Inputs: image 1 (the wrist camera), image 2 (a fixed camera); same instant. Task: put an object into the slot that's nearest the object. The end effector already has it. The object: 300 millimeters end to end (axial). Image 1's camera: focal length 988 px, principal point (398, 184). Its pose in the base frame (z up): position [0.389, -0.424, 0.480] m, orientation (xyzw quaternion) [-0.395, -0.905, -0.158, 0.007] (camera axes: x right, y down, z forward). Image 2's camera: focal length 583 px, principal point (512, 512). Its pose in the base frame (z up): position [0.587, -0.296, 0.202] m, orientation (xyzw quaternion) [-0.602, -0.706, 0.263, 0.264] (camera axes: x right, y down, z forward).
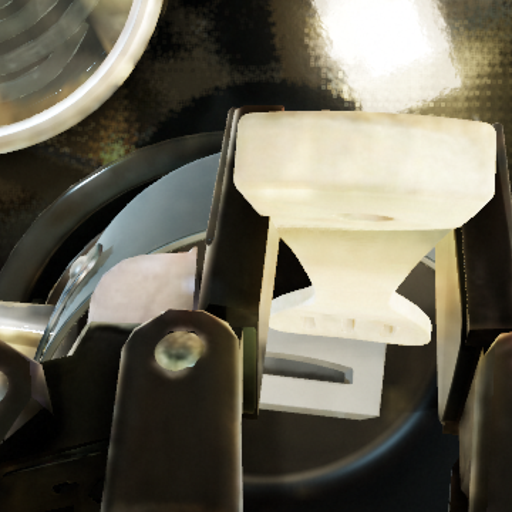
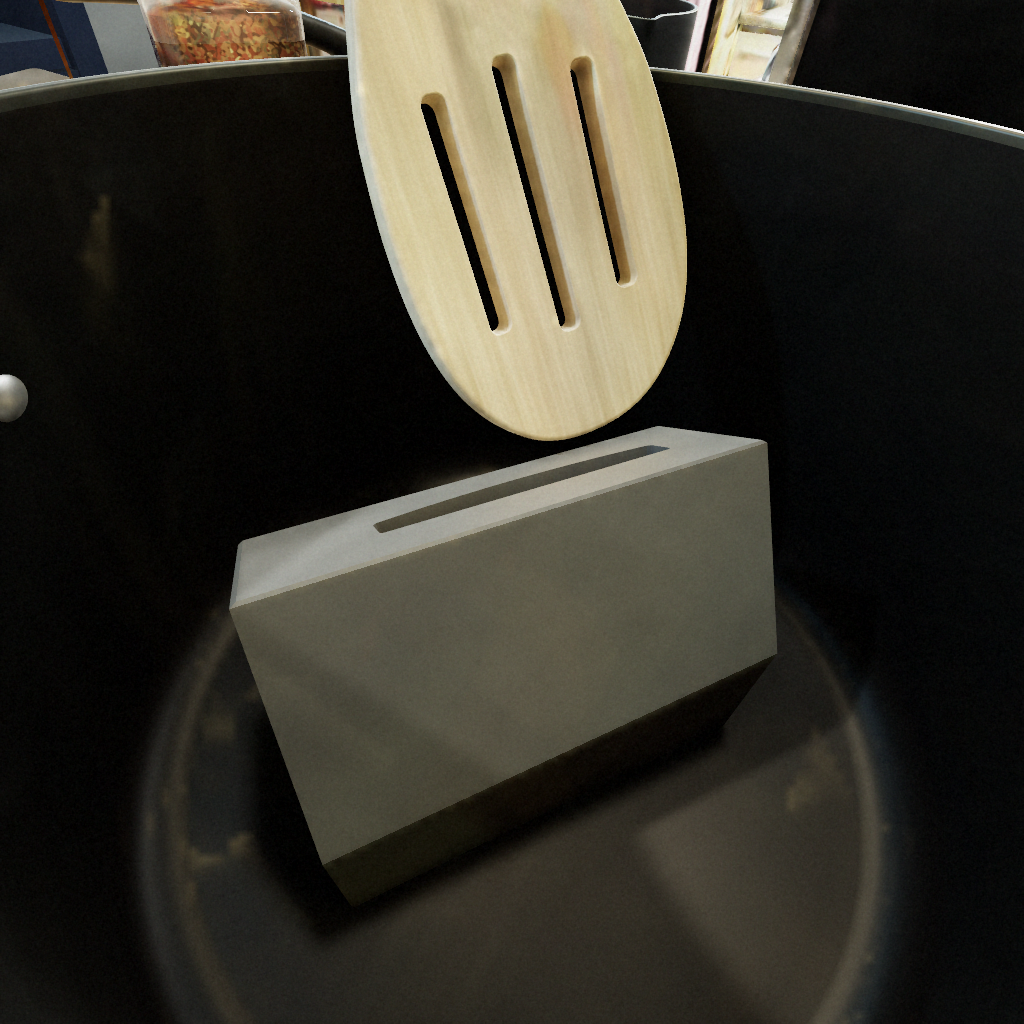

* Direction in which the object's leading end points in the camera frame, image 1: [-0.06, 0.21, 0.98]
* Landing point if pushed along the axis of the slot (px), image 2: (592, 443)
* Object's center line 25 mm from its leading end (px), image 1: (347, 327)
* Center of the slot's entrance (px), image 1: (284, 364)
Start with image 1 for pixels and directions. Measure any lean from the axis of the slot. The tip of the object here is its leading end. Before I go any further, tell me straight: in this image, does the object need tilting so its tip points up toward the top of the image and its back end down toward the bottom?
No
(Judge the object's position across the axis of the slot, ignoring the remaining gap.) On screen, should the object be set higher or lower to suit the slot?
lower
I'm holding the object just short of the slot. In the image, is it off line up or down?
up
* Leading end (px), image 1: (346, 331)
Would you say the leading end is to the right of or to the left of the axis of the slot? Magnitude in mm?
Right, 23.7 mm
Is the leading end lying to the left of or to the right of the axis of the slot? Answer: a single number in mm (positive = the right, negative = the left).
+23.7
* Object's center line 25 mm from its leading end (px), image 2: (560, 307)
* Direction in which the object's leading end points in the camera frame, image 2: [0.28, 0.87, 0.40]
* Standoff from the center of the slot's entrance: 3.2 mm
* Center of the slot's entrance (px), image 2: (527, 482)
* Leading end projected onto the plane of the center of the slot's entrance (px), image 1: (345, 332)
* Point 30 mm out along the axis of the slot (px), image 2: (495, 303)
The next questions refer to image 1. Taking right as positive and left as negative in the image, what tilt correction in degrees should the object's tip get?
-9°
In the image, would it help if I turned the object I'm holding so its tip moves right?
No
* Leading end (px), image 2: (590, 428)
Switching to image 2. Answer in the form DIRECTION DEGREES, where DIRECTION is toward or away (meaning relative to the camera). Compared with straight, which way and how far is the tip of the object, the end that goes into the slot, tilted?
away 7
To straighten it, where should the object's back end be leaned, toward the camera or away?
It should be leaned away from the camera.
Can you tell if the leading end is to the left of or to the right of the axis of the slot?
Right
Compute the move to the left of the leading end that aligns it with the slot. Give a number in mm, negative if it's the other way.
+13.4
